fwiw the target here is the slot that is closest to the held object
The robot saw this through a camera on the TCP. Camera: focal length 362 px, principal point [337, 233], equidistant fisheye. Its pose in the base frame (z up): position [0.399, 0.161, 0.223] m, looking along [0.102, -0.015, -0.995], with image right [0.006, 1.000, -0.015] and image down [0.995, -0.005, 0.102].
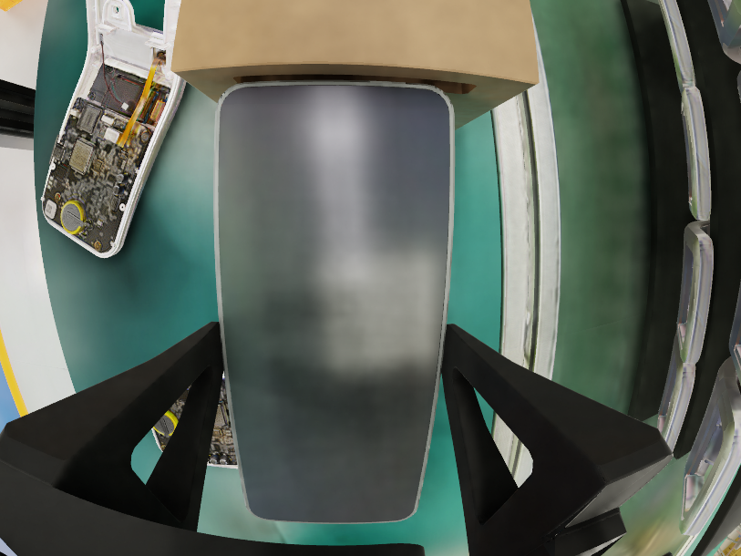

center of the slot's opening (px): [355, 81]
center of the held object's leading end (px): [335, 83]
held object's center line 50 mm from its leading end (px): [333, 245]
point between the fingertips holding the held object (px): [332, 340]
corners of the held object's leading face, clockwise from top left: [228, 82], [441, 84], [433, 92], [236, 90]
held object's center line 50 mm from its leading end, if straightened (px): [330, 246]
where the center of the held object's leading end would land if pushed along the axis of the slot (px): [335, 80]
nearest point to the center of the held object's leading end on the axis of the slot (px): [355, 84]
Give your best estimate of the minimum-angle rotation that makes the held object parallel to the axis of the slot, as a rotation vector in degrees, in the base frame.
[0, -1, -1]
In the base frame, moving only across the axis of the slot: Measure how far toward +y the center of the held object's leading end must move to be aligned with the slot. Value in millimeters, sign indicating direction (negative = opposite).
6
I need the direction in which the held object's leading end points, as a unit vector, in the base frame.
[-1.00, 0.02, 0.01]
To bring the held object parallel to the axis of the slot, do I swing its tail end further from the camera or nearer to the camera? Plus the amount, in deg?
nearer, 1 deg
